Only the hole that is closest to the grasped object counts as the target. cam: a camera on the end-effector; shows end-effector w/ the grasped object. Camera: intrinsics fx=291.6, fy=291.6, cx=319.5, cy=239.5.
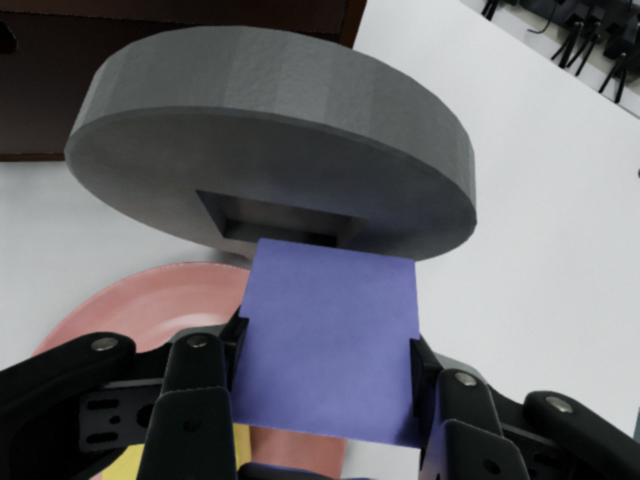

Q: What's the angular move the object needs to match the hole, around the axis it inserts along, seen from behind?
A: 6.6 degrees clockwise
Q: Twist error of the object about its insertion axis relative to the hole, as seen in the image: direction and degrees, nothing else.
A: counterclockwise 6.6°
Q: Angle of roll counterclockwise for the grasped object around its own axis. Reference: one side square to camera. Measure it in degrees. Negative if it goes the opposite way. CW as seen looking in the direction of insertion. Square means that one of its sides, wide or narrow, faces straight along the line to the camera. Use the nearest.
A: -3.5
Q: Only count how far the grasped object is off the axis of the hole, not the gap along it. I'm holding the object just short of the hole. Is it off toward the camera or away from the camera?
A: It's off away from the camera.
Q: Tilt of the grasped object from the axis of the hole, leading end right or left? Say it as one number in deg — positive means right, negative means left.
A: 1.4
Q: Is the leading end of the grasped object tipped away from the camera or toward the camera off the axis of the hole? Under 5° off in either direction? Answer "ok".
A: away
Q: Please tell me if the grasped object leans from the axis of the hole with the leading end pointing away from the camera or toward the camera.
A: away
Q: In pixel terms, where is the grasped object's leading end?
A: [328, 280]
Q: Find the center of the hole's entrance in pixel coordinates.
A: [282, 230]
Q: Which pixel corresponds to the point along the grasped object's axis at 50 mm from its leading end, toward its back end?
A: [315, 404]
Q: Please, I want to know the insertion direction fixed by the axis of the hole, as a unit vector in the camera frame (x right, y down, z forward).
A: [0.12, -0.95, 0.27]
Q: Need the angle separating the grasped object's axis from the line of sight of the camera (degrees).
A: 65.0°
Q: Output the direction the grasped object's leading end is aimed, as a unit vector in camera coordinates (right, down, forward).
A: [0.12, -0.83, 0.54]
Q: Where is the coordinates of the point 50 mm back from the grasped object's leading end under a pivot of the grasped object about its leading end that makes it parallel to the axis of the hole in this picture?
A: [315, 401]
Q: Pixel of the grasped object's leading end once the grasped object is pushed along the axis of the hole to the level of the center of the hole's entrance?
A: [332, 243]
